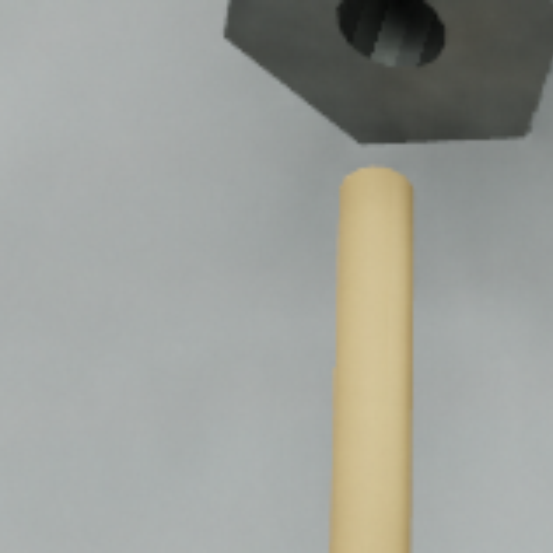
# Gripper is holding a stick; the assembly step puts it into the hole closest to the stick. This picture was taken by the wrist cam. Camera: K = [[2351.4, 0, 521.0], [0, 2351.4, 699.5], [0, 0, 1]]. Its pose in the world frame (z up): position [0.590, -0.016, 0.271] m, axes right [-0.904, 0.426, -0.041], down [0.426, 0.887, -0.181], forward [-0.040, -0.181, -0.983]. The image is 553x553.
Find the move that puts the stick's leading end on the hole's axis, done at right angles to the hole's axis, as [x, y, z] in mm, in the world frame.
[-1.6, -2.3, 8.5]
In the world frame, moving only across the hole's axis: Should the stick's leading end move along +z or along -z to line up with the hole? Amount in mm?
8 mm +z
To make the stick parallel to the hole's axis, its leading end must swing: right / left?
Right
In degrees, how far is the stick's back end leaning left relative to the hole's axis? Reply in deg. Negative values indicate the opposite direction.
-13
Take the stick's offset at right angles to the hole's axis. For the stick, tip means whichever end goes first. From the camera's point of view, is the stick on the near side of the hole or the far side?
The far side.
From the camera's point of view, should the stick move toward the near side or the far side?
Toward the near side.
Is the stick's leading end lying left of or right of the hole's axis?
Right
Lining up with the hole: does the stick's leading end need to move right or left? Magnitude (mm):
2 mm left
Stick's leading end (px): (376, 188)
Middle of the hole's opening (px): (391, 27)
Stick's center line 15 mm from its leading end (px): (373, 383)
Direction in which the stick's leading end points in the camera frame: [-0.02, -0.88, 0.47]
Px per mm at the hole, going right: 16.6
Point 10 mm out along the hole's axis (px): (350, 151)
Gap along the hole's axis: 5 mm
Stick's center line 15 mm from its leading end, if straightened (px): (316, 377)
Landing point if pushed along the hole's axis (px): (396, 127)
